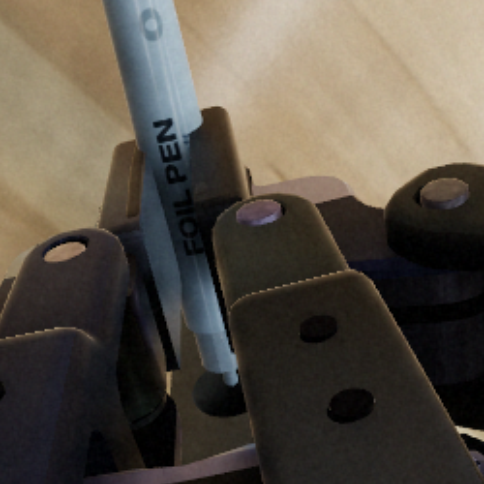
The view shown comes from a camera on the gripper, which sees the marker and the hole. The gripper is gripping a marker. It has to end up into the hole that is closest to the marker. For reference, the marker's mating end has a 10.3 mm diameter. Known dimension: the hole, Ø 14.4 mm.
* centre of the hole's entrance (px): (230, 388)
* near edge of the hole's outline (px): (237, 415)
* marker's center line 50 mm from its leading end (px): (166, 121)
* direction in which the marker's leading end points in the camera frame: [0.22, 0.92, 0.33]
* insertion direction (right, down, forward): [0.22, 0.86, 0.46]
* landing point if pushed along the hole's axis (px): (236, 400)
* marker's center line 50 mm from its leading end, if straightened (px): (166, 139)
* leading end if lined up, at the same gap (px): (225, 372)
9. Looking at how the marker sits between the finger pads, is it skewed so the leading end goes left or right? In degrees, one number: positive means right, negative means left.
-1
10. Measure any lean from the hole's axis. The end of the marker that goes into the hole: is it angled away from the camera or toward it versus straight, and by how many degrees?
Toward the camera, 8°
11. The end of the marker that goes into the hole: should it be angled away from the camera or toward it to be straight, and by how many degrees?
Away from the camera, 8°
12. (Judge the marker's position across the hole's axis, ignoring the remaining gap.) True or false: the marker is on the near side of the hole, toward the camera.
True
